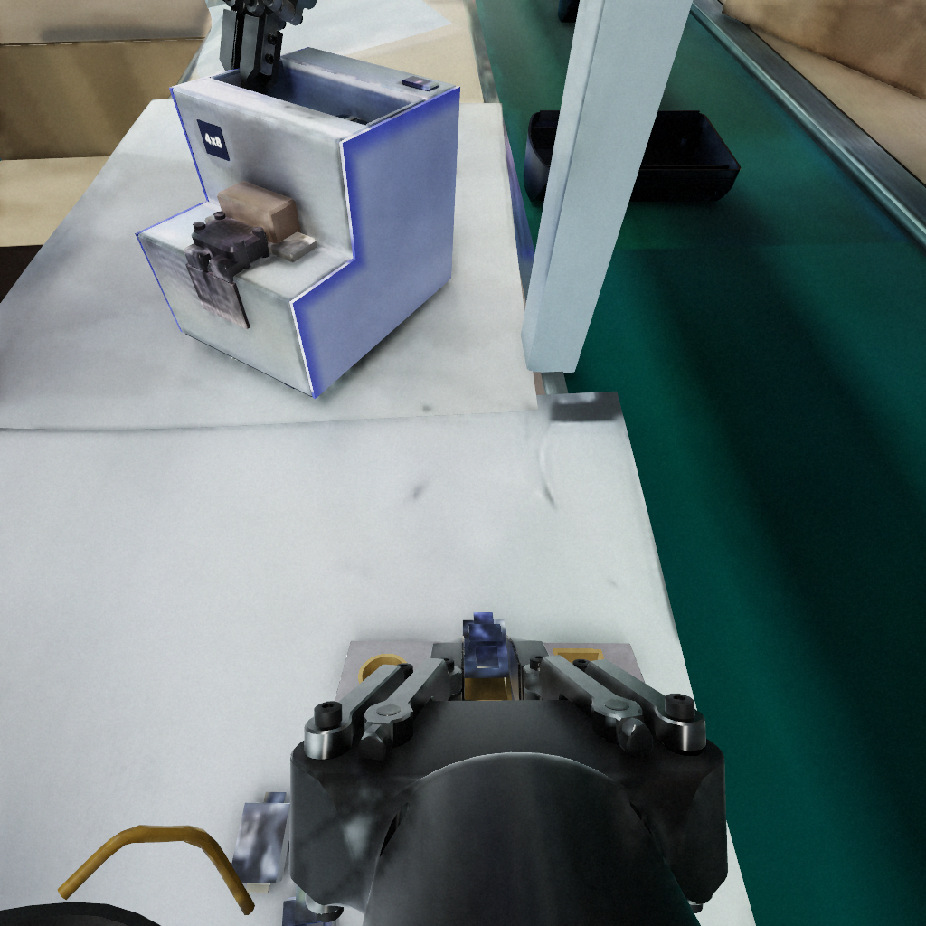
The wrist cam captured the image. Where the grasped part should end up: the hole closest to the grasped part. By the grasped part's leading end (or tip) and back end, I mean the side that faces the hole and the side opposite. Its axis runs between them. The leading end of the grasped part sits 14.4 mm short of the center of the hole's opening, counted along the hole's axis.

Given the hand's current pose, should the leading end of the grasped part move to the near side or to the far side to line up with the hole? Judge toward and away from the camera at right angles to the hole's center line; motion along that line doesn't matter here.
Far side
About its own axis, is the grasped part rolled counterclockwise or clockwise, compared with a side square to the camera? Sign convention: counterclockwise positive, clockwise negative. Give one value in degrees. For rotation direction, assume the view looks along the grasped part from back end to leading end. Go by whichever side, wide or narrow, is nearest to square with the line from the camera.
5
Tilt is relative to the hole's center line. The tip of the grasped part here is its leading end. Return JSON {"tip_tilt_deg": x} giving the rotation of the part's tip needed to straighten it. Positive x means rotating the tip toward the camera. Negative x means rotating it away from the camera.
{"tip_tilt_deg": -5}
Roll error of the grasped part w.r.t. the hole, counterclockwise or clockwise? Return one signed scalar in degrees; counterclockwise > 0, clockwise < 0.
2
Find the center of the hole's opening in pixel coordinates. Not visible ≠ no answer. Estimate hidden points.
[483, 674]
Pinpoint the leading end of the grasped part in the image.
[484, 655]
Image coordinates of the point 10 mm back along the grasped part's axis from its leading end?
[485, 637]
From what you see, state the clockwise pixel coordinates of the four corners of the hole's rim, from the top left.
[462, 651], [503, 651], [507, 700], [461, 699]
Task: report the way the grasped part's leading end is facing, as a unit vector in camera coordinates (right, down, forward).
[-0.01, 0.93, 0.36]
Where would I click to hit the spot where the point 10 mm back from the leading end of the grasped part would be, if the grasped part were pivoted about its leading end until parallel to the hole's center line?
[485, 638]
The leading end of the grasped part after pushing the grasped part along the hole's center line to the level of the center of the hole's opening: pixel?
[483, 678]
